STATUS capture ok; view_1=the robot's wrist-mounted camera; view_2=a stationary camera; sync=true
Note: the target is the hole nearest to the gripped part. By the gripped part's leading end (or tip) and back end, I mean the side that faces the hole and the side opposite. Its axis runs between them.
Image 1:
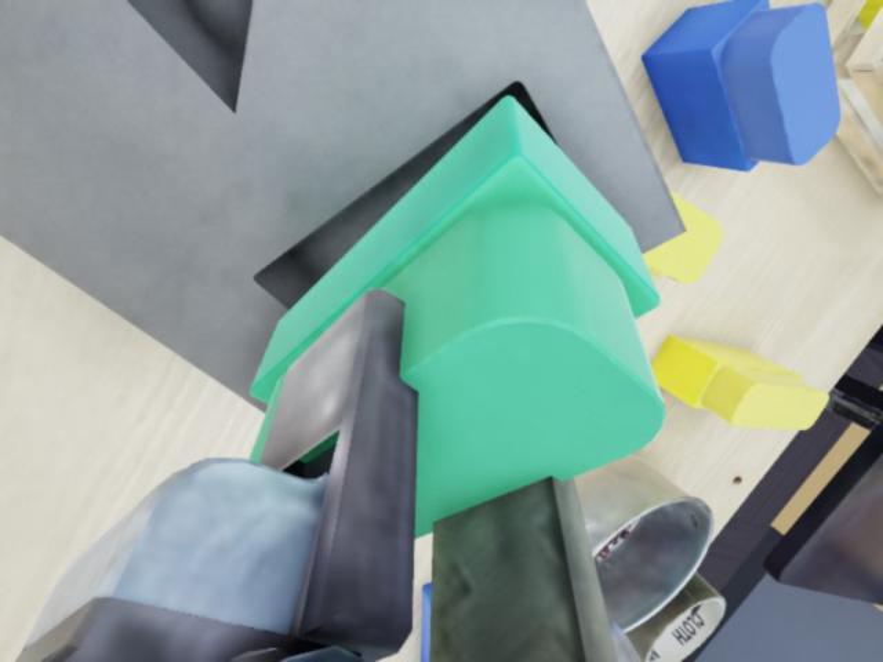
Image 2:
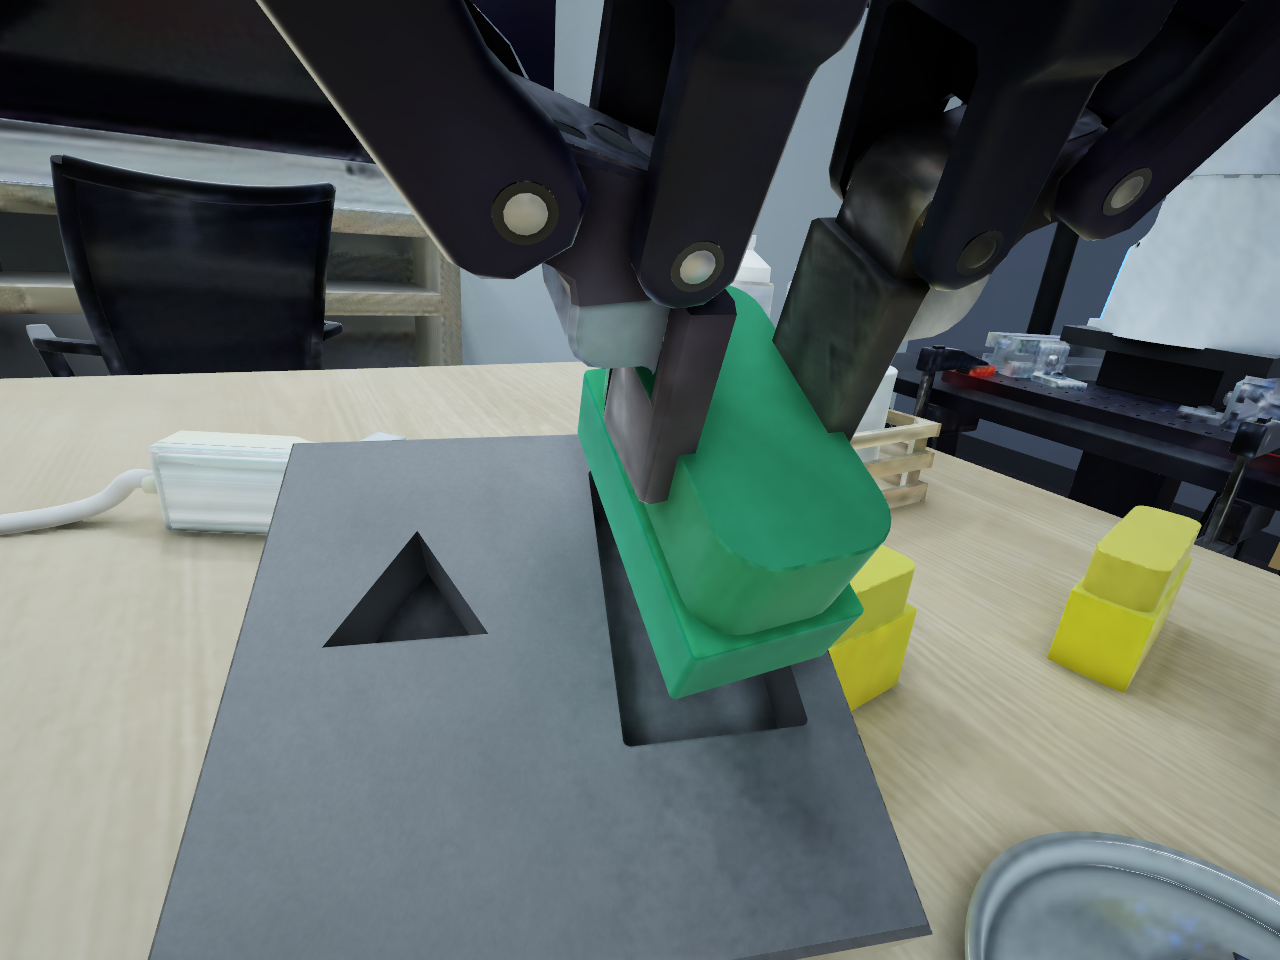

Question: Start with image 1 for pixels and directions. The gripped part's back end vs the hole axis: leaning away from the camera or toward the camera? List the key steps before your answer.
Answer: If it were straight, the gripped part would be seen about 35° from end-on
It's seen about 39° from end-on
Its back end leans 39 - 35 = 4° away from the camera, so its leading end points toward the camera
So: Away

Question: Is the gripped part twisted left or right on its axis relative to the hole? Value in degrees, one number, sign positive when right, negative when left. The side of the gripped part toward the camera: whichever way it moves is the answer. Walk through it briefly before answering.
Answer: Across its leading end, its midline runs from (368, 231) to (492, 326)
Matched to the hole, that would run from (380, 222) to (481, 332)
So it's rolled about 10° left
So: -10

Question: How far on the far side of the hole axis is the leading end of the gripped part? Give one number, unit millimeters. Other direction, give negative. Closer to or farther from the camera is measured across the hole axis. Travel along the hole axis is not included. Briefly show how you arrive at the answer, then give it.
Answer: Image 1: leading end at (435, 282), hole at (422, 256)
Image 2: leading end at (689, 531), hole at (684, 580)
Let g be the gap along the axis, d the offset away from image 1's camera, and s the offset to the right in image 1
s ≈ 2.8 mm
In image 1 it looks 4.6 mm out along the axis: 0.52 g + 0.85 d - 0.02 s = 4.6
In image 2 it looks 9.9 mm out along the axis: 0.56 g - 0.21 d + 0.8 s = 9.9
Solving: g = 12.8 mm, d = -2.4 mm
So: -2.4

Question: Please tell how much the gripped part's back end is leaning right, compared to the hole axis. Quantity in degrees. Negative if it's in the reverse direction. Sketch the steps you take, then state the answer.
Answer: Leading end at (435, 282)
30 mm back along its center line: (423, 416)
If it were straight, that would be at (433, 406)
The difference has a component of 9.0 px left
At about 7.14 px/mm, that's 9.0 / 7.14 = 1.3 mm
Its back end leans asin(1.3 / 30) = 2° that way, so its leading end points right
So: -2
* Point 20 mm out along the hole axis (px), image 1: (419, 316)
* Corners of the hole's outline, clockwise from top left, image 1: (250, 277), (519, 77), (607, 233), (360, 371)
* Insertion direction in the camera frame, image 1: [0.00, -0.65, 0.76]
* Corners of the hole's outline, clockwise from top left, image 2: (587, 469), (726, 464), (809, 725), (623, 747)
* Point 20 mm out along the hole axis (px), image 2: (699, 524)
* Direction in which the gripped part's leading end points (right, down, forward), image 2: [-0.15, 0.60, 0.79]
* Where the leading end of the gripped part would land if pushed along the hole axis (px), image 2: (680, 566)
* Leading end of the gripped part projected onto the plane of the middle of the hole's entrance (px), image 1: (436, 247)
